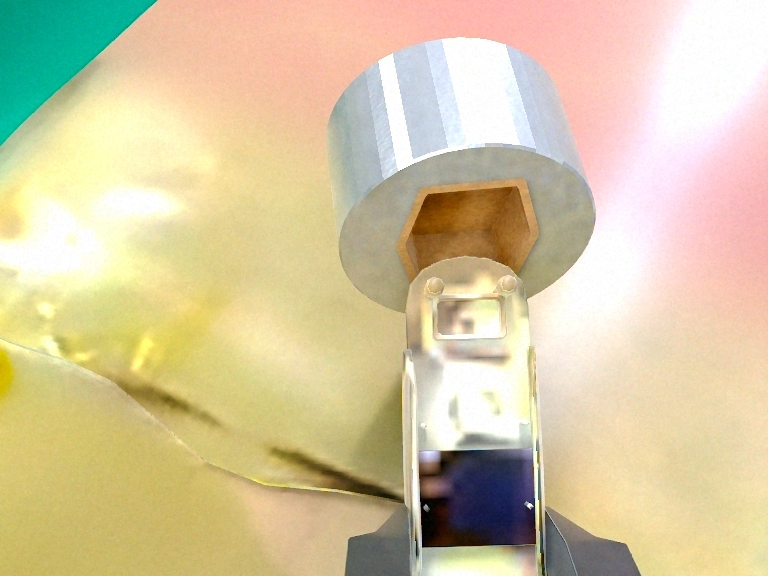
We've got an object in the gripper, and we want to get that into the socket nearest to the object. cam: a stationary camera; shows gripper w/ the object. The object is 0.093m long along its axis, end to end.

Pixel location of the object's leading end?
[464, 256]
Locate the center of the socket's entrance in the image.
[468, 240]
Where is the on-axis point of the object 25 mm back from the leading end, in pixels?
[468, 364]
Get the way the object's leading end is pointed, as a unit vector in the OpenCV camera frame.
[-0.03, -0.99, 0.12]
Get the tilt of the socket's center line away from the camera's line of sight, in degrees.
50
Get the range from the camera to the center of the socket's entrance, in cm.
25.5 cm
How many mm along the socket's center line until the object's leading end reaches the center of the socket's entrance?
3 mm
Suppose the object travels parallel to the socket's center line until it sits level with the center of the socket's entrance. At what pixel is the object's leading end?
[462, 244]
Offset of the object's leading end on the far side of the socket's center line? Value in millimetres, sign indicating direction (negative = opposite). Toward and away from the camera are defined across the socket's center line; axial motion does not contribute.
1
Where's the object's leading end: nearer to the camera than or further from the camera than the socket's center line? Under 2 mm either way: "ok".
ok
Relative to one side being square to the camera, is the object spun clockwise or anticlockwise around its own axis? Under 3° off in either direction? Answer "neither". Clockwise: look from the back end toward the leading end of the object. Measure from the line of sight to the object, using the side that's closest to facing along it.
Clockwise
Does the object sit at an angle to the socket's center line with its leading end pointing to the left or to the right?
Right
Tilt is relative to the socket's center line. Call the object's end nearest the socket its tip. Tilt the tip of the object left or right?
Left
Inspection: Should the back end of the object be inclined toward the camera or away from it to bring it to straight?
The back end should be inclined 31° toward the camera.
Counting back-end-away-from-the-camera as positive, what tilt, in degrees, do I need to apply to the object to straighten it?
-31 degrees
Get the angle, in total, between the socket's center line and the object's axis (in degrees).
33
